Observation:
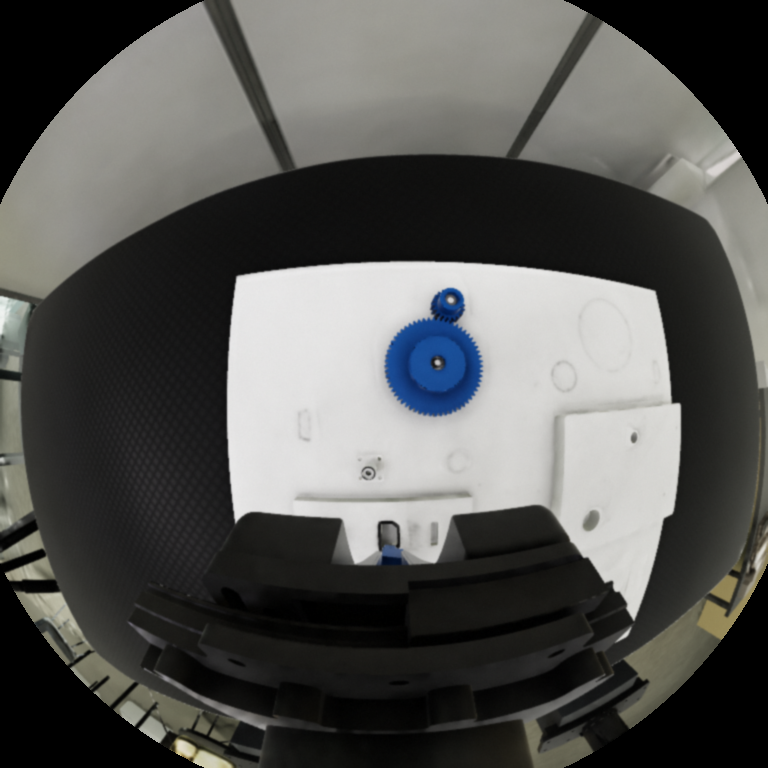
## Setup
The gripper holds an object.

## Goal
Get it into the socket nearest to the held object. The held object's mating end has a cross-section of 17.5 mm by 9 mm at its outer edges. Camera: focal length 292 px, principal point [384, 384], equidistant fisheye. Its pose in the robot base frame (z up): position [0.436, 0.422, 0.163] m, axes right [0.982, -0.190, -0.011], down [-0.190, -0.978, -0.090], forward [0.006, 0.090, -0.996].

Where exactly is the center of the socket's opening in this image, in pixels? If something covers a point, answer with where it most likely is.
[389, 536]

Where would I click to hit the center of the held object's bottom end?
[390, 557]

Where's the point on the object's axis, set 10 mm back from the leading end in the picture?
[390, 564]

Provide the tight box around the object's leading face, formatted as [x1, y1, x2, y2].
[381, 544, 399, 570]

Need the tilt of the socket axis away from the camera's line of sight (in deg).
25 degrees

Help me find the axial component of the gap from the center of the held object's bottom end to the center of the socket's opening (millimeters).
16.8 mm

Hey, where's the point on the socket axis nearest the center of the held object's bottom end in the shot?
[389, 548]

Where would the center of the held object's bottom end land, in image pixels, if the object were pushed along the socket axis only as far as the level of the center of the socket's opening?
[390, 546]

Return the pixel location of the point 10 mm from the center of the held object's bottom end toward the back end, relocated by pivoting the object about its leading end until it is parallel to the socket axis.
[390, 566]

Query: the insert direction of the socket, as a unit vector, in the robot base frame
[0.00, 0.00, -1.00]

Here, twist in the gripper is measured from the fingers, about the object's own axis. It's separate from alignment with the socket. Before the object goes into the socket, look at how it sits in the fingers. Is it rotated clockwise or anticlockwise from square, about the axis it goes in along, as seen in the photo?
It's rotated clockwise from square.

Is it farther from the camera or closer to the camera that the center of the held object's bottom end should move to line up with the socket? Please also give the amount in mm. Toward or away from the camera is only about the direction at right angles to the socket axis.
Closer, 6.9 mm

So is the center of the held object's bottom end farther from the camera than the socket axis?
Yes

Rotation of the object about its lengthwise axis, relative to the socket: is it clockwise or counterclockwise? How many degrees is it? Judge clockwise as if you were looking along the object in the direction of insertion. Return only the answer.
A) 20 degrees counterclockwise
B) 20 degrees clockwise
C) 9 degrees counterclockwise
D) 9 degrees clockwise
D

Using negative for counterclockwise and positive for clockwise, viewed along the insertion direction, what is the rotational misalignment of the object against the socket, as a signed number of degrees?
+9°

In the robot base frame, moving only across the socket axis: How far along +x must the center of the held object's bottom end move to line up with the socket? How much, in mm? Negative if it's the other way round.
0.8

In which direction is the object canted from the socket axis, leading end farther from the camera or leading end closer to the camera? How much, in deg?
Farther, 8 degrees

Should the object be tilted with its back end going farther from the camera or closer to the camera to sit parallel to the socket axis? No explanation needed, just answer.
Farther
